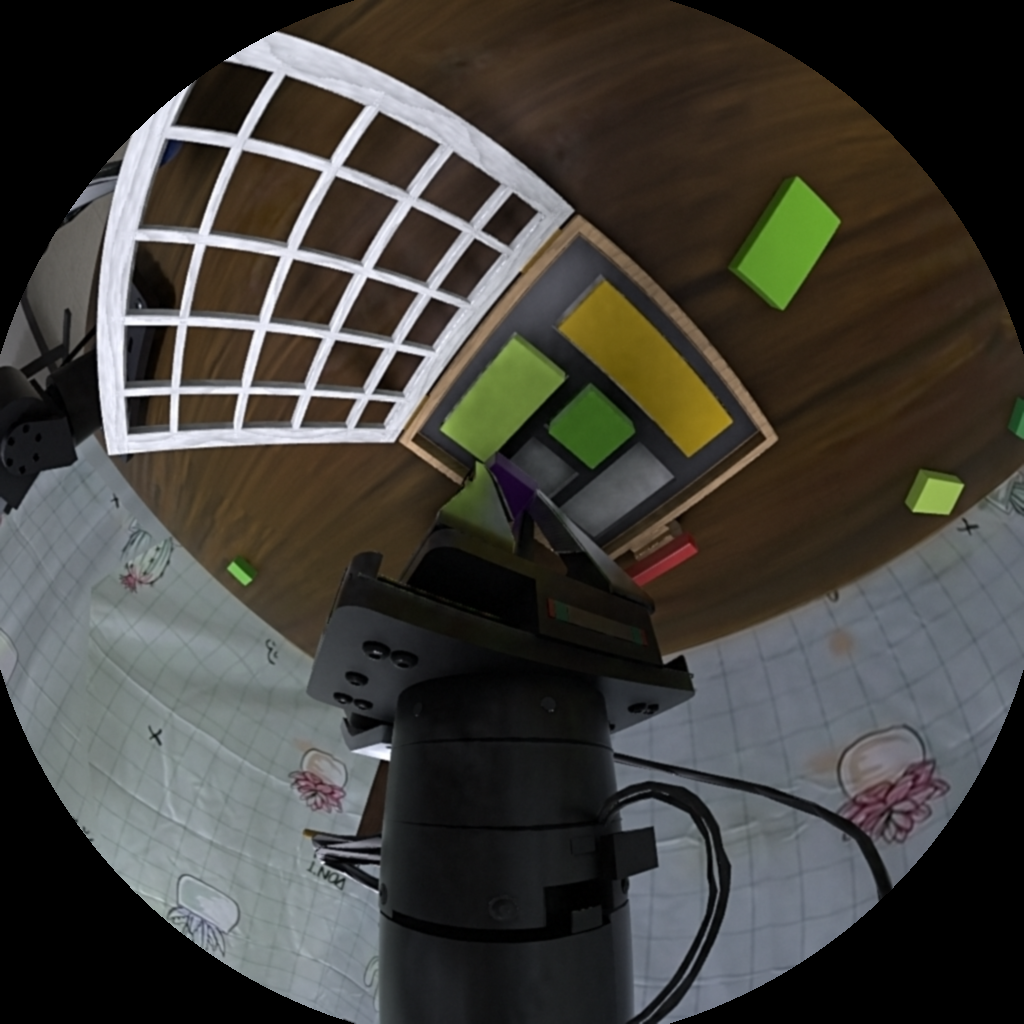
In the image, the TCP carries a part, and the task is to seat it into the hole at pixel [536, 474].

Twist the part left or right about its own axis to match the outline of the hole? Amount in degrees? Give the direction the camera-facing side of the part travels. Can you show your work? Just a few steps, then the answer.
Across its leading end, its midline runs from (476,468) to (519,499)
Matched to the hole, that would run from (474,470) to (520,498)
So it's rolled about 5° right
So: 5° left
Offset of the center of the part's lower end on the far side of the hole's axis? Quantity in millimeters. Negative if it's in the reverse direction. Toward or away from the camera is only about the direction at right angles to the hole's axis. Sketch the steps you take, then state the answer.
Leading end at (498,484), hole at (536,474)
Gap along the axis ≈ 11.7 mm
Pushed straight in, it lands at (502,471)
Its miss has a component of 6.3 px away from the camera
Scale that way ≈ 1.68 px/mm
Offset = 6.3 / 1.68 = 3.8 mm
So: 3.8
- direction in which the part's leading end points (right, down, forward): [-0.02, -0.64, 0.77]
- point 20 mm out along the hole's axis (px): (531,498)
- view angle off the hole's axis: 33°
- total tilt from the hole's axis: 11°
